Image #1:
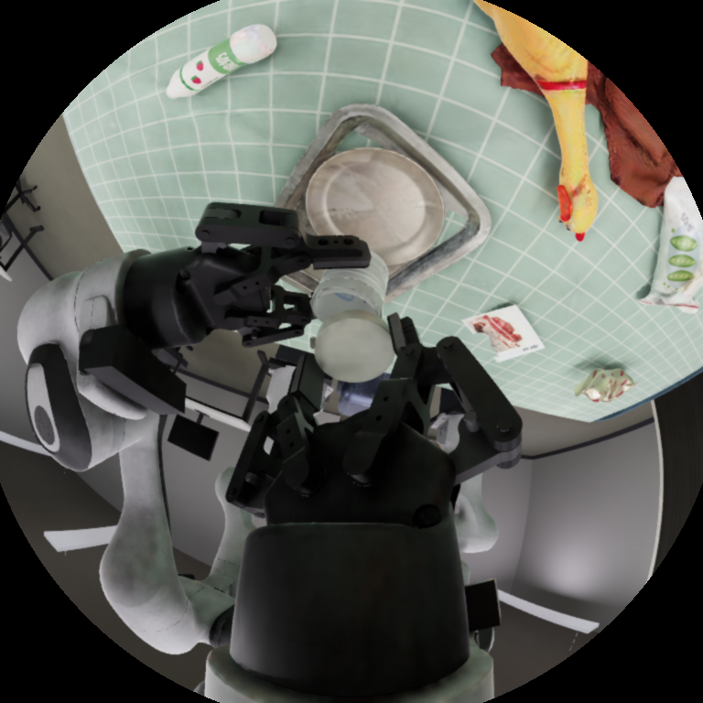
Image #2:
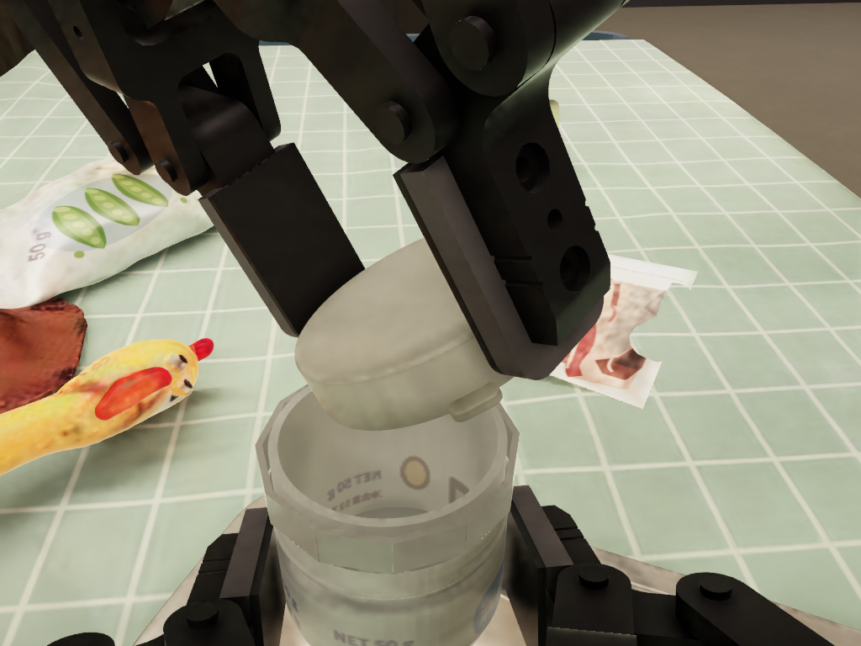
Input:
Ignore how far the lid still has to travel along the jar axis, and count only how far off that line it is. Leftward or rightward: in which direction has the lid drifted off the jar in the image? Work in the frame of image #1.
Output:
Rightward
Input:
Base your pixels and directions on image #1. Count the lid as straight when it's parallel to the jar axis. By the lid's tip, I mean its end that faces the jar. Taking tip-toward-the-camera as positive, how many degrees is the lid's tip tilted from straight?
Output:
-25 degrees
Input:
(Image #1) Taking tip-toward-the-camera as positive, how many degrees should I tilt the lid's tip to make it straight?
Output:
25 degrees
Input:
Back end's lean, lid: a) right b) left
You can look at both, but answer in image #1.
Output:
a
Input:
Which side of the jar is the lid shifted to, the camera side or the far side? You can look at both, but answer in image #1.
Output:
The far side, 11.4 mm.
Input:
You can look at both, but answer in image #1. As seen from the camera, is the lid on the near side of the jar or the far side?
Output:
far
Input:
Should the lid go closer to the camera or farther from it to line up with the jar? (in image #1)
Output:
Closer
